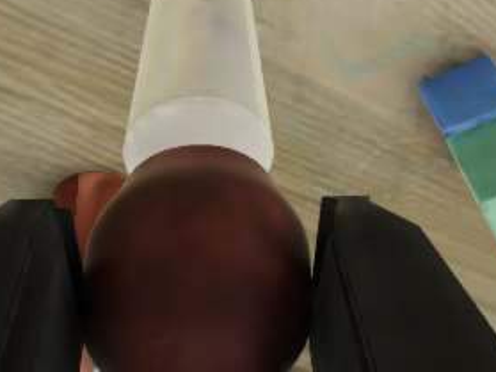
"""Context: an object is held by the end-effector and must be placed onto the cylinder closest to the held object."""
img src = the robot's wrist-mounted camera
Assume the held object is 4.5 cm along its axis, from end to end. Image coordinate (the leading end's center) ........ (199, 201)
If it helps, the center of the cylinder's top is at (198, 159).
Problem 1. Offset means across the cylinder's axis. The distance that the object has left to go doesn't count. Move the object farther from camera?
Yes
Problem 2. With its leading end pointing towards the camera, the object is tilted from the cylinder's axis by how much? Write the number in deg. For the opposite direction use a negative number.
1
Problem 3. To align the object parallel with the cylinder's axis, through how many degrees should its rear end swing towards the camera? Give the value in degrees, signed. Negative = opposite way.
1
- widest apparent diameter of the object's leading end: 161 px
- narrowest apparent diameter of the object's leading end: 110 px
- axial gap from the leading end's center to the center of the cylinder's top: 16.2 mm
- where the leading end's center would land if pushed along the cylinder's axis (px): (200, 133)
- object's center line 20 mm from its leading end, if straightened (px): (197, 322)
